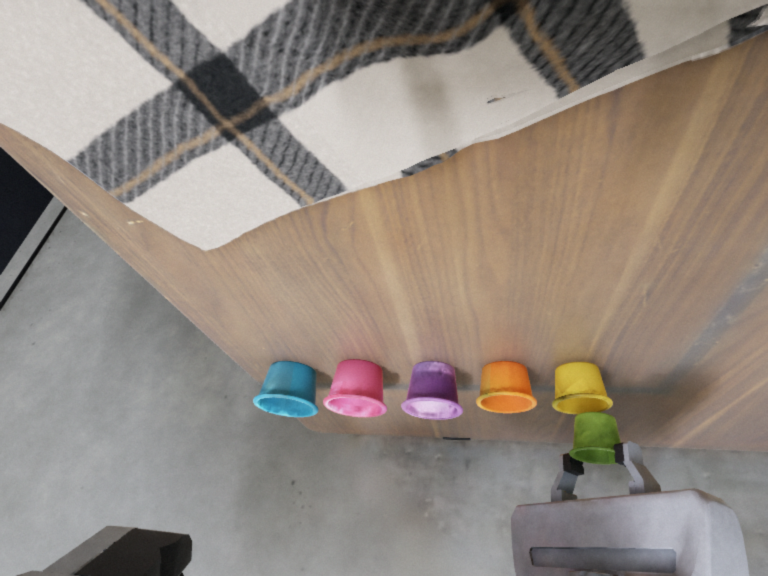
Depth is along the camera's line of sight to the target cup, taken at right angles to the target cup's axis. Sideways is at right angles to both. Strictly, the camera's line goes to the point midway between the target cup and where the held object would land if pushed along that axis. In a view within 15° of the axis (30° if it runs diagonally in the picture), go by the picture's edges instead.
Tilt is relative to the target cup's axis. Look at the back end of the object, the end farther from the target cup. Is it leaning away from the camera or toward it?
Toward it
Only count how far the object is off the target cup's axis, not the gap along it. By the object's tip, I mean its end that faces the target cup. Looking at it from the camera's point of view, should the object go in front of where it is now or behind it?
front
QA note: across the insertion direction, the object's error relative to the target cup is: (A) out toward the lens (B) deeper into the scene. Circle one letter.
B
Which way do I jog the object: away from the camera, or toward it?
toward
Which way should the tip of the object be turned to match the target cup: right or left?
Left
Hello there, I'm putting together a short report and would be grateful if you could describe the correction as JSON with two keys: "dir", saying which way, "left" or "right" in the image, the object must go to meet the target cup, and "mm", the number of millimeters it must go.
{"dir": "left", "mm": 10}
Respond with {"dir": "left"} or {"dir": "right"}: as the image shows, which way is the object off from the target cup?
{"dir": "right"}
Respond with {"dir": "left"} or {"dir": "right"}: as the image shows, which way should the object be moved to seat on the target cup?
{"dir": "left"}
